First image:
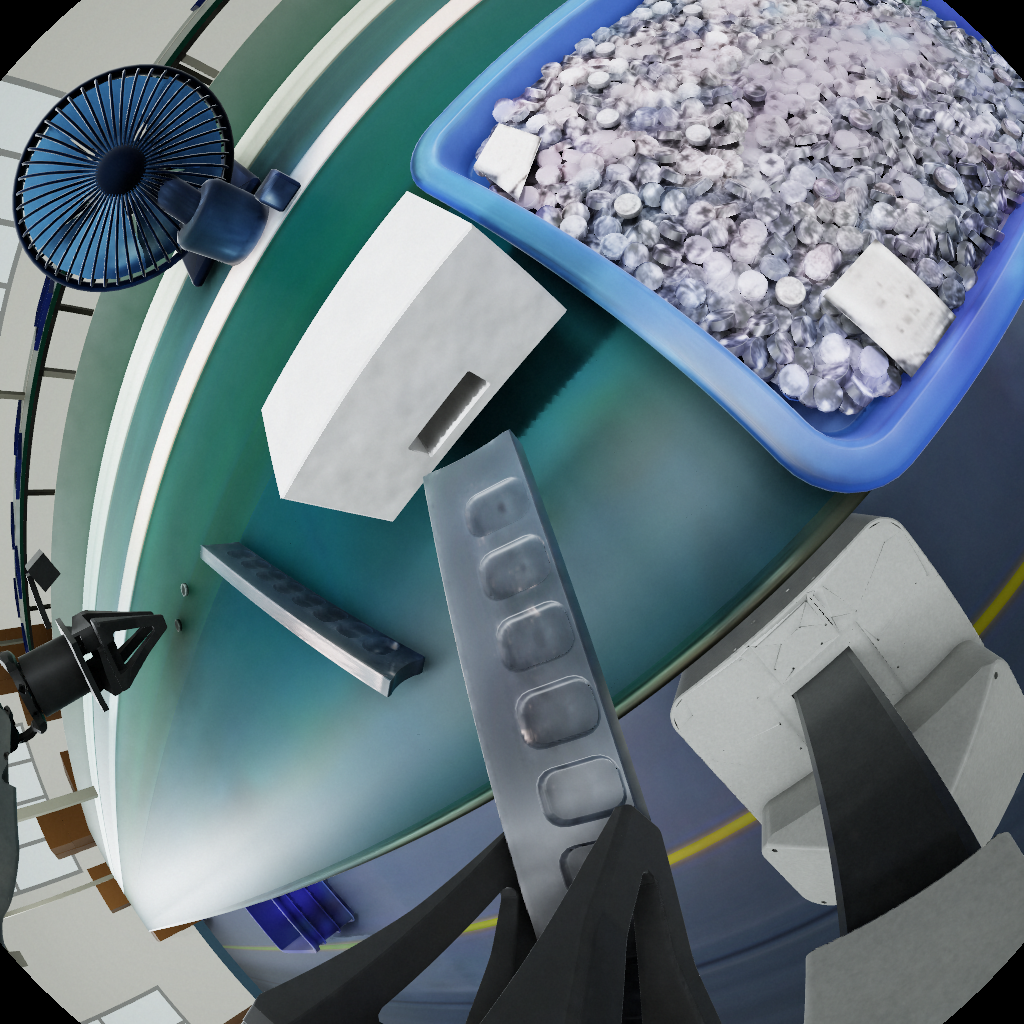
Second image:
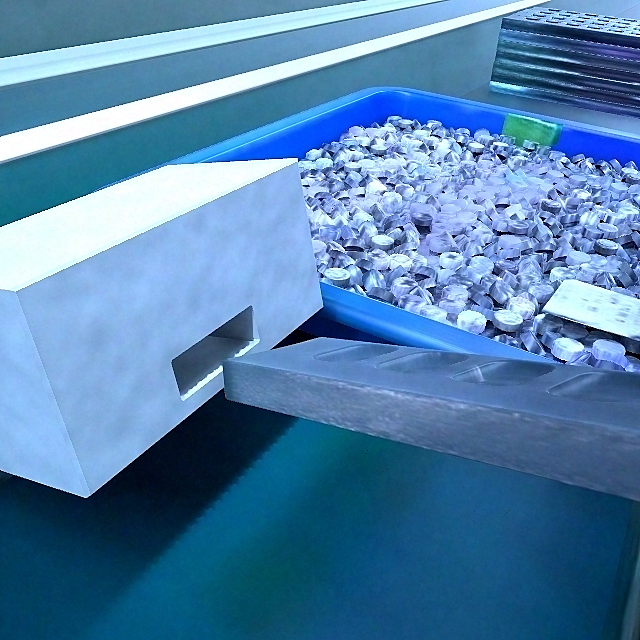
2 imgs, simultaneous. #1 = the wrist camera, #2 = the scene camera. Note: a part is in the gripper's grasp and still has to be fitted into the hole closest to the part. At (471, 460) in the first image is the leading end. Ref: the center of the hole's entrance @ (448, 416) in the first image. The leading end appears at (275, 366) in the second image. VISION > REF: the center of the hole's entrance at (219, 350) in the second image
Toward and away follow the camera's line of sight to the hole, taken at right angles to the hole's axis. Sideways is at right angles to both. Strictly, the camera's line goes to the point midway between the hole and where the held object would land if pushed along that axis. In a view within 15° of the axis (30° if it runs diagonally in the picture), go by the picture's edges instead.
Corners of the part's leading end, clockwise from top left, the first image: (421, 476), (509, 427), (522, 444), (438, 489)
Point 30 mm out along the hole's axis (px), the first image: (487, 470)
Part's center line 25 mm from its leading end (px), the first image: (488, 522)
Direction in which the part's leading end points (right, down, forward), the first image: [-0.25, -0.81, 0.53]
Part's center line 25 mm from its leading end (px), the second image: (344, 377)
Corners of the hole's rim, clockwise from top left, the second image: (170, 361), (251, 304), (260, 341), (182, 402)
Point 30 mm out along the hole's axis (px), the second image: (309, 362)
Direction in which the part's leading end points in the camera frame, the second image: [-0.68, -0.06, 0.73]
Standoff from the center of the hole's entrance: 21.1 mm
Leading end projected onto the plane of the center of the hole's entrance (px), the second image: (213, 357)
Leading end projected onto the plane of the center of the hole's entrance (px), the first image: (445, 422)

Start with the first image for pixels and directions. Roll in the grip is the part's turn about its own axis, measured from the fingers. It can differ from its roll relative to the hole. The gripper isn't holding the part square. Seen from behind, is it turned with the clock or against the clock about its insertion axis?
It's turned with the clock.

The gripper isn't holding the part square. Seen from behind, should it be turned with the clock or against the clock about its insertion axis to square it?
It should be turned against the clock.

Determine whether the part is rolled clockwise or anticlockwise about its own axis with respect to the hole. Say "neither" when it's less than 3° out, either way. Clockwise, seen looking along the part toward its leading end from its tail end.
Clockwise

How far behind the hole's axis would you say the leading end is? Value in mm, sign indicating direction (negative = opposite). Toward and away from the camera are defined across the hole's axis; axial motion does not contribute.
1.8

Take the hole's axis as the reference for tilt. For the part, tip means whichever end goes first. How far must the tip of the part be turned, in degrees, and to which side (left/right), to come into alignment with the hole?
15 degrees, left

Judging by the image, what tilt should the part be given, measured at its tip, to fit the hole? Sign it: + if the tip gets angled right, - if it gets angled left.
-15°

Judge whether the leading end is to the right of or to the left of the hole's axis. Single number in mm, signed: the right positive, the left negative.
-2.3

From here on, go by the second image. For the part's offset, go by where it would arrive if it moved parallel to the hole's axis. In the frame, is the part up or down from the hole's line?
It's down from the line in the frame.

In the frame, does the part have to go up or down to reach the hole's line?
It has to go up in the frame.
